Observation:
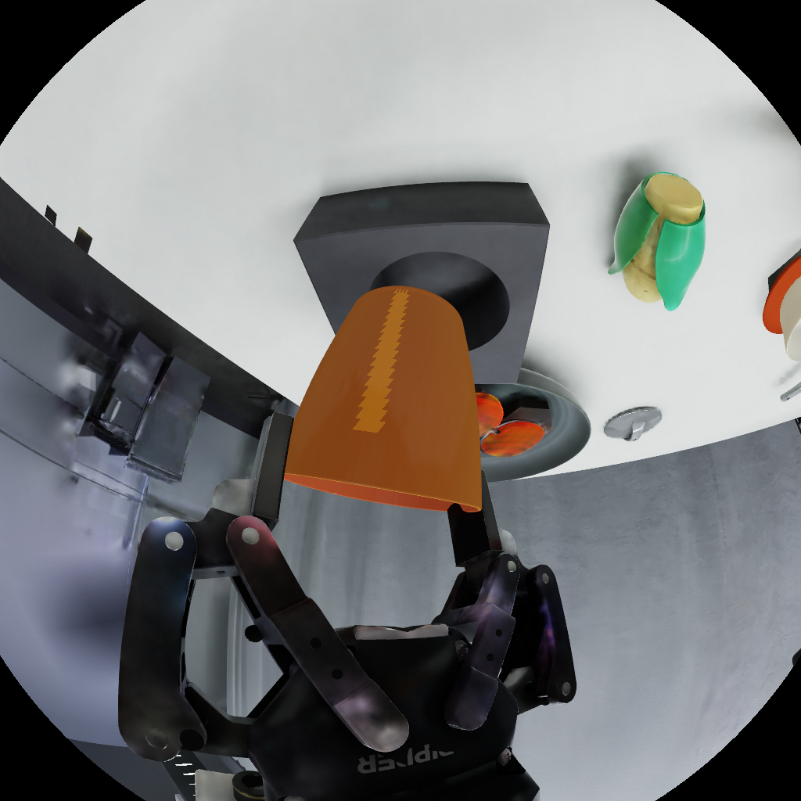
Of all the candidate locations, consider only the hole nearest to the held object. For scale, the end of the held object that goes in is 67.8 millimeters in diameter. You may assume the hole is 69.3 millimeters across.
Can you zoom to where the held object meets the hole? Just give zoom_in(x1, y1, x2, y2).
zoom_in(210, 150, 630, 570)
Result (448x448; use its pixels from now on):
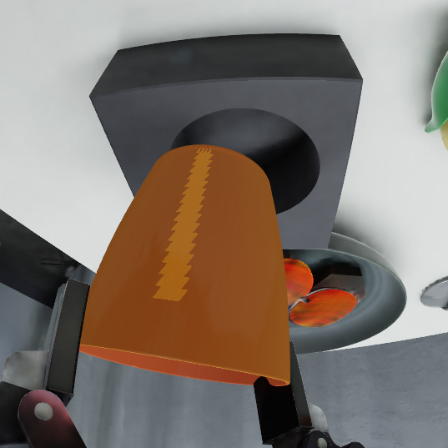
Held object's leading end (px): x=210, y=182
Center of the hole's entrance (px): x=243, y=171
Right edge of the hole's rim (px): x=318, y=179
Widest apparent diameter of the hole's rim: 153 px
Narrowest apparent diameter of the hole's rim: 110 px
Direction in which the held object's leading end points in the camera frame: [0.15, -0.92, 0.36]
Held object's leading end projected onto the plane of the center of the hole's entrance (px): x=212, y=167
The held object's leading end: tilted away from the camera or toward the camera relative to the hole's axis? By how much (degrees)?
Toward, 8°
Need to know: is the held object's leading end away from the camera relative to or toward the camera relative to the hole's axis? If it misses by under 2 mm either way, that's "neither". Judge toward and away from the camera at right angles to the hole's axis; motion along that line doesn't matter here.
neither
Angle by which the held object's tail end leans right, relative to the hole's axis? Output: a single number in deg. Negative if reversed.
-4
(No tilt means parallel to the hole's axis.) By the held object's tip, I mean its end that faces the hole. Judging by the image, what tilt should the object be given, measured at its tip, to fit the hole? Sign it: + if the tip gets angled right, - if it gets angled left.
-4°
